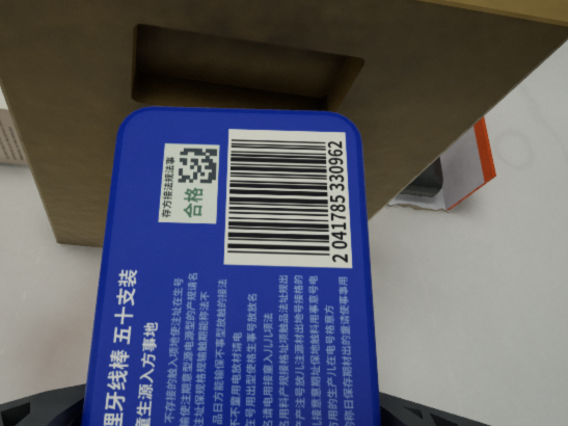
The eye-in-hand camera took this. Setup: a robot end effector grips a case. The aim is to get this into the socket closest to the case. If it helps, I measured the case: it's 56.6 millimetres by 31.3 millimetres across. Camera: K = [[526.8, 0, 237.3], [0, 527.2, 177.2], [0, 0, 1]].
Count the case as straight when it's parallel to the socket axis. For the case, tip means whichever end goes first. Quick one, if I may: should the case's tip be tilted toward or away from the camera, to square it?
Away

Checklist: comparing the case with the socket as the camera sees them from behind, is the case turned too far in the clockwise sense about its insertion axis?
No

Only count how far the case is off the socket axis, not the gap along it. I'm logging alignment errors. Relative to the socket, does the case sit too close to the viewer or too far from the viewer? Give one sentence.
It sits too far from the viewer.

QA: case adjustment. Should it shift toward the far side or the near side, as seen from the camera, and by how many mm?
Near side, 3 mm
